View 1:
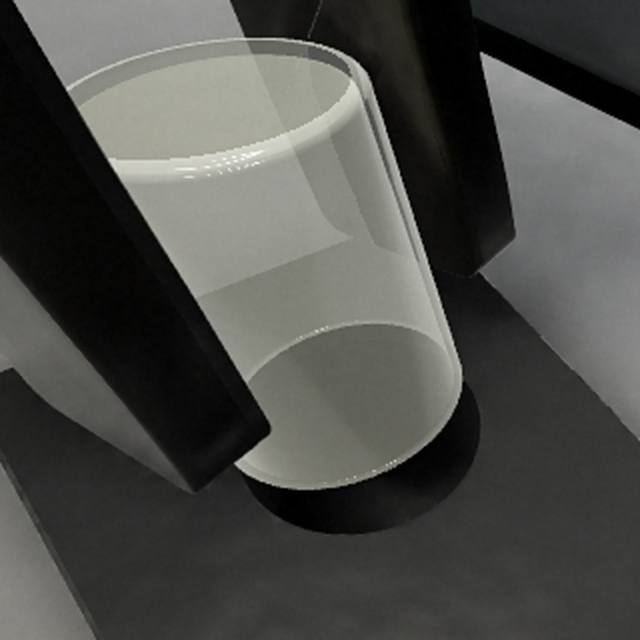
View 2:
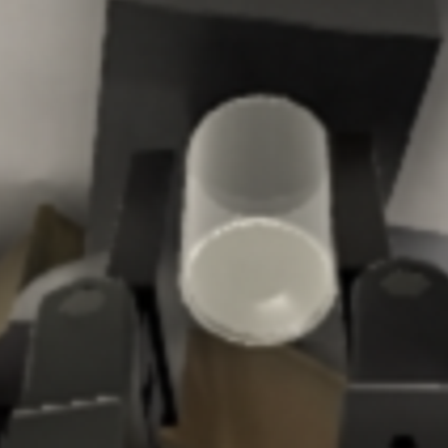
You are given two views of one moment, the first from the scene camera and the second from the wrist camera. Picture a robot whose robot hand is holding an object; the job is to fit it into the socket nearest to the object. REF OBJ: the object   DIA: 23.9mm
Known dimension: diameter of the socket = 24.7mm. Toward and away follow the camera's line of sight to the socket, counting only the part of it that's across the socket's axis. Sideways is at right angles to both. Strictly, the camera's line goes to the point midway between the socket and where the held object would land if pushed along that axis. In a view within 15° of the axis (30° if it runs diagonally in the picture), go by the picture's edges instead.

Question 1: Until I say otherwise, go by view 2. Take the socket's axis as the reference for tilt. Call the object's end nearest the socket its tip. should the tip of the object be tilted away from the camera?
no
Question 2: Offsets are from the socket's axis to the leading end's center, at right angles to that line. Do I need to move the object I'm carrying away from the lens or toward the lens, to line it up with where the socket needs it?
I need to move it away from the lens.
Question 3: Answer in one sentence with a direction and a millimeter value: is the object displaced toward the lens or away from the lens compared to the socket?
It is displaced 1.9 mm toward the lens.
